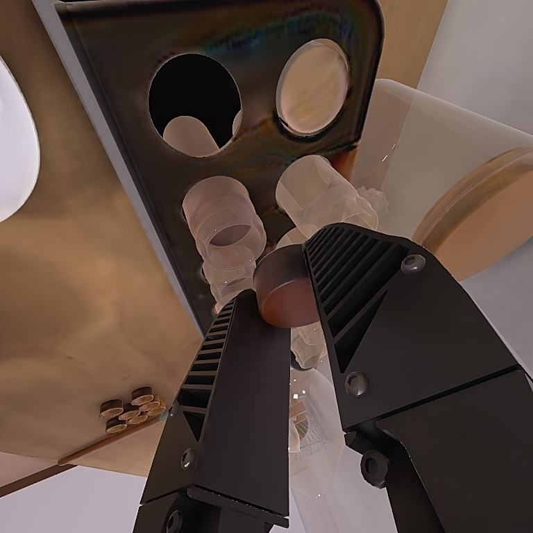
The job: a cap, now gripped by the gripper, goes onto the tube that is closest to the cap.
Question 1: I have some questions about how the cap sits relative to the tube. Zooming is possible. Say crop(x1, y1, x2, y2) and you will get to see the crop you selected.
crop(140, 110, 390, 360)
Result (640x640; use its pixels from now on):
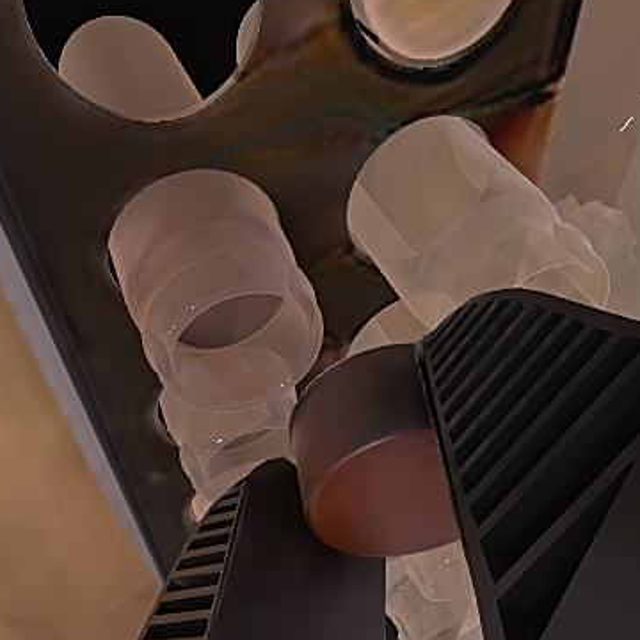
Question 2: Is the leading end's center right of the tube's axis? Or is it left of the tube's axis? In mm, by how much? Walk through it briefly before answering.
Leading end at [391, 418], tube at [244, 354]
Gap along the axis ≈ 15.4 mm
Pushed straight on, it lands at [350, 351]
Its miss has a component of 94.9 px right
Scale that way ≈ 6.41 px/mm
Offset = 94.9 / 6.41 = 14.8 mm
So: Right, 14.8 mm
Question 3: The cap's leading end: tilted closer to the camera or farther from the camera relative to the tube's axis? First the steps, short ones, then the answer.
Leading end at [391, 418]
10 mm back along its center line: [406, 472]
If it were straight, that would be at [422, 470]
The difference has a component of 3.4 px closer to the camera
At about 3.58 px/mm, that's 3.4 / 3.58 = 0.9 mm
Its rear end leans asin(0.9 / 10) = 5° that way, so its leading end points farther from the camera
So: Farther
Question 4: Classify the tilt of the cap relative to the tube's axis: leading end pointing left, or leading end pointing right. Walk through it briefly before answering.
Leading end at [391, 418]
10 mm back along its center line: [406, 472]
If it were straight, that would be at [422, 470]
The difference has a component of 15.0 px left
At about 7.21 px/mm, that's 15.0 / 7.21 = 2.1 mm
Its rear end leans asin(2.1 / 10) = 12° that way, so its leading end points right
So: Right
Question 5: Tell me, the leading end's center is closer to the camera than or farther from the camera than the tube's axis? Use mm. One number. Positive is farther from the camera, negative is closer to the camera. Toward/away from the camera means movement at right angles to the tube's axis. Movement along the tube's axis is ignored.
+10.8
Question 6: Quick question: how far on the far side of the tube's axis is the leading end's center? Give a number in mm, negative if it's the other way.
+10.8
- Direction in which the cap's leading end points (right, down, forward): [-0.15, -0.72, 0.68]
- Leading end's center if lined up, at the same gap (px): [278, 428]
